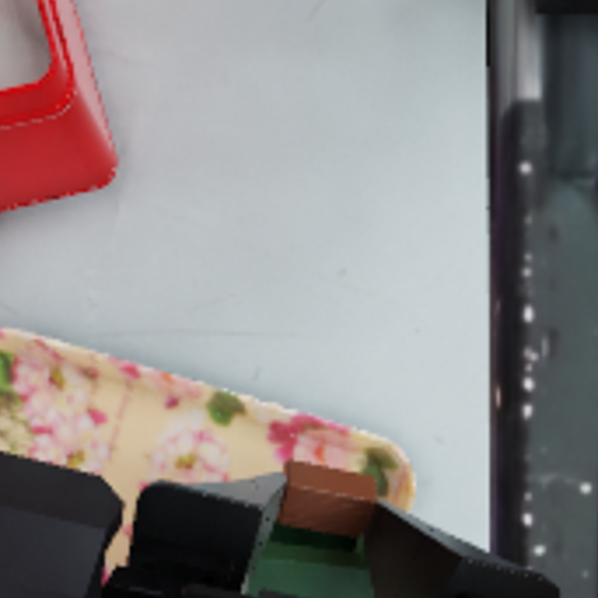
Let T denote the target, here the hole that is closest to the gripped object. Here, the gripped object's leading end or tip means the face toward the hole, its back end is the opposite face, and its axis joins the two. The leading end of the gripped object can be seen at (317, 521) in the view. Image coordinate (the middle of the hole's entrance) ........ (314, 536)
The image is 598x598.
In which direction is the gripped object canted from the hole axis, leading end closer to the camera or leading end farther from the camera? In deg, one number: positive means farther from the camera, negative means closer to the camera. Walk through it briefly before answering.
If it were straight, the gripped object would be seen about 61° from end-on
It's seen about 52° from end-on
Its back end leans 61 - 52 = 9° closer to the camera, so its leading end points farther from the camera
Final answer: 9
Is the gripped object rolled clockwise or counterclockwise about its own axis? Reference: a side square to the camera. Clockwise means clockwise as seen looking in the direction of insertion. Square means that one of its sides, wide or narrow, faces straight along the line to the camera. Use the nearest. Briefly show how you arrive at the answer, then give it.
Across its leading end, its midline runs from (272, 513) to (360, 529)
Square to the camera, that would run from (274, 505) to (360, 538)
So it's rolled about 16° counterclockwise
Final answer: Counterclockwise
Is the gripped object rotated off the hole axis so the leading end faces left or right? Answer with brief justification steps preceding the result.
Leading end at (317, 521)
20 mm back along its center line: (332, 481)
If it were straight, that would be at (325, 475)
The difference has a component of 8.1 px right
At about 2.73 px/mm, that's 8.1 / 2.73 = 3.0 mm
Its back end leans asin(3.0 / 20) = 9° that way, so its leading end points left
Final answer: Left
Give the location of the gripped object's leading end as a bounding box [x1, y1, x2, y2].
[272, 502, 358, 540]
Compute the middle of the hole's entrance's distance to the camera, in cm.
20.4 cm
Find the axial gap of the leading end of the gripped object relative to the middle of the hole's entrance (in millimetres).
6.9 mm
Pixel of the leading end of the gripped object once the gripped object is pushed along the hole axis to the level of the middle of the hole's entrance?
(314, 536)
